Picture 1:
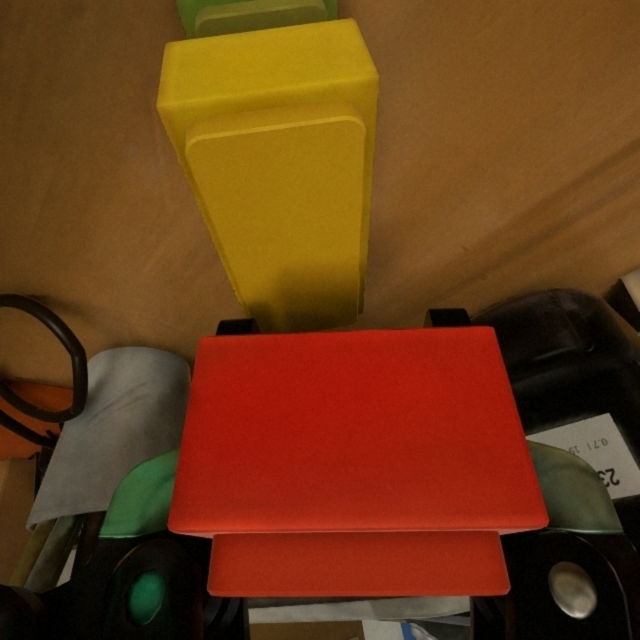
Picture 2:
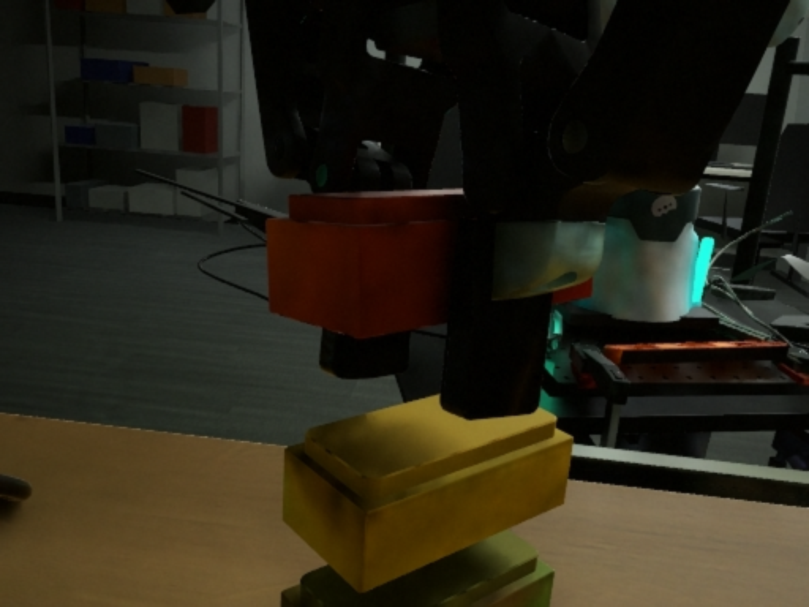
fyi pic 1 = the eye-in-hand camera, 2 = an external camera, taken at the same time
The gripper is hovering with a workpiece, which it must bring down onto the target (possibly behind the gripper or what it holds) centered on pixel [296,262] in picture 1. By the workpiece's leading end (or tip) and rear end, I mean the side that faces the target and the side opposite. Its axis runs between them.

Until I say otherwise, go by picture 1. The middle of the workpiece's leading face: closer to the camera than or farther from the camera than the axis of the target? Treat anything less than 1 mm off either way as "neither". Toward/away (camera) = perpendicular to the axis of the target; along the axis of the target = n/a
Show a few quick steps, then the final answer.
Picture 1: leading end at (345, 418), target at (296, 262)
Picture 2: leading end at (438, 304), target at (436, 423)
Let g be the gap along the axis, d the offset away from picture 1's camera, and s the offset to the right in picture 1
s ≈ 4.7 mm
In picture 1 it looks 28.3 mm out along the axis: 0.76 g + 0.65 d - 0.02 s = 28.3
In picture 2 it looks 24.8 mm out along the axis: 0.91 g - 0.29 d - 0.31 s = 24.8
Solving: g = 31.2 mm, d = 7.2 mm
Answer: farther
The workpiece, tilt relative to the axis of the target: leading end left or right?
right
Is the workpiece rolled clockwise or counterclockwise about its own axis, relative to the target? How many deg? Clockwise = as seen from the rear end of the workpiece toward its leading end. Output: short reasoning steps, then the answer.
Across its leading end, its midline runs from (255, 421) to (436, 416)
Matched to the target, that would run from (255, 421) to (436, 416)
So it's rolled about 0°
Answer: 0°
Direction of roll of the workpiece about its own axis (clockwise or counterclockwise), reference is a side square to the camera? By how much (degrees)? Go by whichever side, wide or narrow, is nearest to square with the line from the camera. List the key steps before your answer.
Across its leading end, its midline runs from (255, 421) to (436, 416)
Square to the camera, that would run from (256, 421) to (436, 416)
So it's rolled about 0°
Answer: 0°
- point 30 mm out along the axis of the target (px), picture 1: (314, 403)
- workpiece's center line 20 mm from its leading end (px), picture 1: (350, 550)
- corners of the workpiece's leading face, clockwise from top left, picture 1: (197, 334), (494, 323), (411, 456), (281, 459)
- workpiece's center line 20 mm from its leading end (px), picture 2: (438, 209)
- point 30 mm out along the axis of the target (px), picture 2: (447, 300)
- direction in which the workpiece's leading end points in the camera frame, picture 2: [0.01, 0.98, 0.18]
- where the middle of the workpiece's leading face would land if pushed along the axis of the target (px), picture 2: (427, 438)
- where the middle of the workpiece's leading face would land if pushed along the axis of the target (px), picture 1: (321, 279)
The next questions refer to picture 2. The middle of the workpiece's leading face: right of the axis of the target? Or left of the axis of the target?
left
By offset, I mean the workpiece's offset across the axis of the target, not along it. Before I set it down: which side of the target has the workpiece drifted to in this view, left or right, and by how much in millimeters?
Left, 1.9 millimeters
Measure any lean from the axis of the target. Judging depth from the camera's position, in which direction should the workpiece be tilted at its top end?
Toward the camera's position
